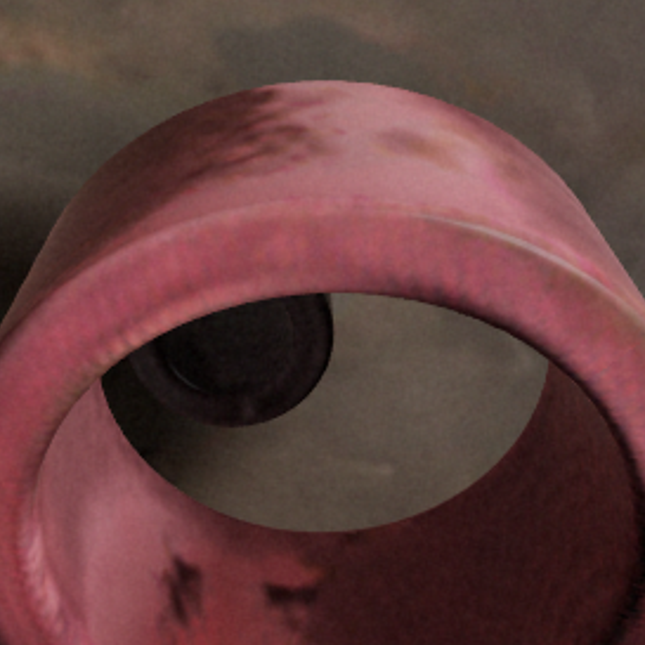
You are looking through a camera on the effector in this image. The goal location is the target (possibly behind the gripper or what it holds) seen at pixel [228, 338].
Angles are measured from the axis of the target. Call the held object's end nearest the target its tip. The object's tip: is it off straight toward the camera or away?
Toward, by 5°.
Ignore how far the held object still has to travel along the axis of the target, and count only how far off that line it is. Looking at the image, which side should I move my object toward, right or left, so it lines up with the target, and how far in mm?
Left, 11.8 mm
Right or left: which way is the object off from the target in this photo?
It's off to the right.
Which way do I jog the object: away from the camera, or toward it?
away
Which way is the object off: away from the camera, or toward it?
toward
